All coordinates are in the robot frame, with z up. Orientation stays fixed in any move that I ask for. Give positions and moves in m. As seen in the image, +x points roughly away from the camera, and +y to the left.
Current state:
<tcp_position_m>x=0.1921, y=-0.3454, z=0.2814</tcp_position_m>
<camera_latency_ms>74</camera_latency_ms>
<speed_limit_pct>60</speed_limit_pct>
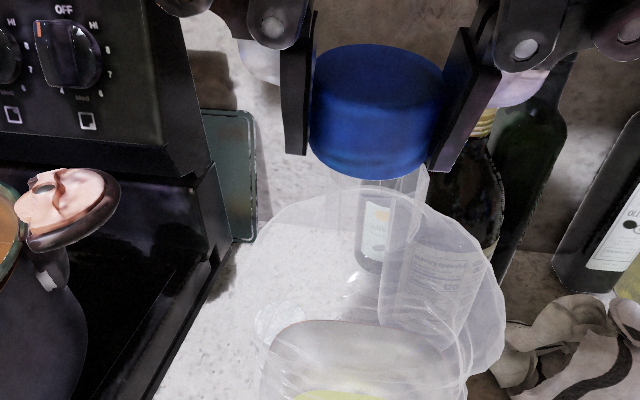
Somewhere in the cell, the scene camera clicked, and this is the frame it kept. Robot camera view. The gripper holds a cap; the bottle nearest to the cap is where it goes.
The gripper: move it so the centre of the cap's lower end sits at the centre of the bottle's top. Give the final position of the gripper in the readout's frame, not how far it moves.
x=0.1853, y=-0.3491, z=0.2741
